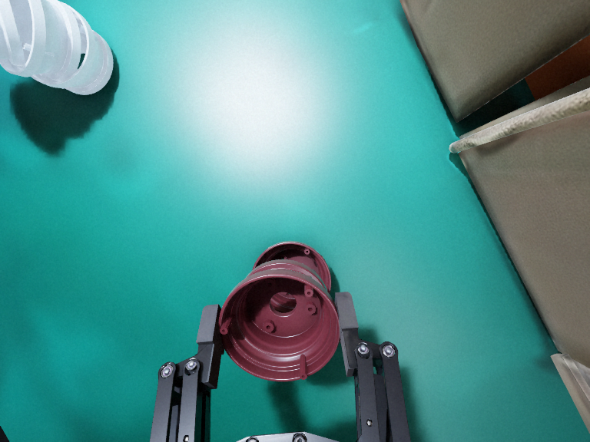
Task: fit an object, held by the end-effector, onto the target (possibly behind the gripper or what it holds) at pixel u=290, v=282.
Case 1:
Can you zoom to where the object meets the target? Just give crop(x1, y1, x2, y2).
crop(190, 220, 370, 400)
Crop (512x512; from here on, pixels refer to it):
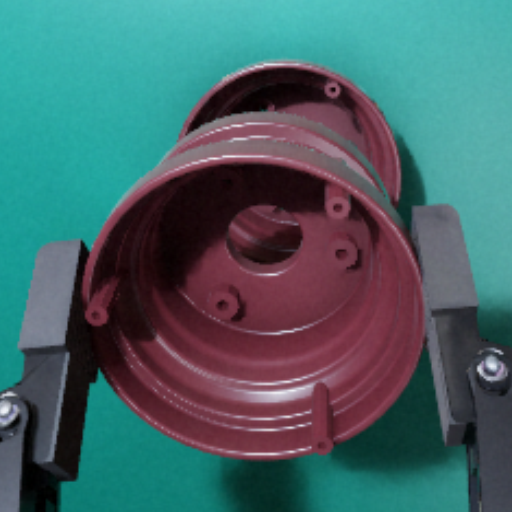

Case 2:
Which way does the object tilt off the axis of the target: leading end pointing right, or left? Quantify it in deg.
Left, 4°

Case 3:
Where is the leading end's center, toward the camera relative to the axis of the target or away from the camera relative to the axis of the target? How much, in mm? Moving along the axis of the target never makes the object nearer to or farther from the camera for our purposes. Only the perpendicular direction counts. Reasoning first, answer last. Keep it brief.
Leading end at (266, 230), target at (285, 176)
Gap along the axis ≈ 37.1 mm
Pushed straight on, it lands at (283, 176)
Its miss has a component of 0.0 px toward the camera
Scale that way ≈ 3.79 px/mm
Offset = 0.0 / 3.79 = 0.0 mm
=> 0.0 mm

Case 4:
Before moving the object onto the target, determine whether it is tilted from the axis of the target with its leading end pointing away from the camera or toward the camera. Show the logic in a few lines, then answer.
If it were straight, the object would be seen about 22° from end-on
It's seen about 31° from end-on
Its back end leans 31 - 22 = 9° away from the camera, so its leading end points toward the camera
=> Toward
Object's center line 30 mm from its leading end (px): (251, 326)
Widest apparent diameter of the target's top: 232 px
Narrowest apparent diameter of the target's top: 224 px
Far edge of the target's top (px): (252, 284)
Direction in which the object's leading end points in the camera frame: [0.04, -0.23, 0.97]
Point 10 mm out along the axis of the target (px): (281, 189)
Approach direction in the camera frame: [0.07, -0.07, 0.99]
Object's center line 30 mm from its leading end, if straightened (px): (245, 299)
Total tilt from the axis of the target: 9°
